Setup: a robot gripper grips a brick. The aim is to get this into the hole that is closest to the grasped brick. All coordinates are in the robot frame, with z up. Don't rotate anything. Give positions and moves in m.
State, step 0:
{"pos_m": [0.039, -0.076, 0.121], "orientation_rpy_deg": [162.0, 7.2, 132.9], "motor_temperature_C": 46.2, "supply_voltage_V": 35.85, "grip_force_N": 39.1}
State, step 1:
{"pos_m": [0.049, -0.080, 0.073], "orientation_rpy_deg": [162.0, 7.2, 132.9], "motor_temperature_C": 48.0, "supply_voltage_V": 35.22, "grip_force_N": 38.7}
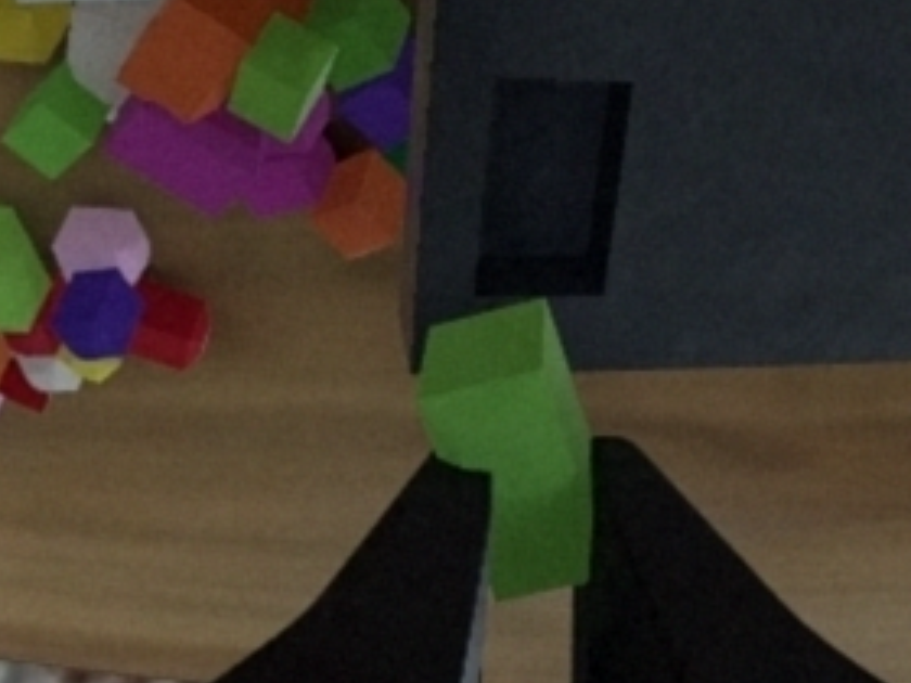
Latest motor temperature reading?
48.0 C
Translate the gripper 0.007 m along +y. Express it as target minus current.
[0.000, 0.007, 0.000]
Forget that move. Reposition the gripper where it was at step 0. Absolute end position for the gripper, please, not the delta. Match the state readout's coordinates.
[0.039, -0.076, 0.121]
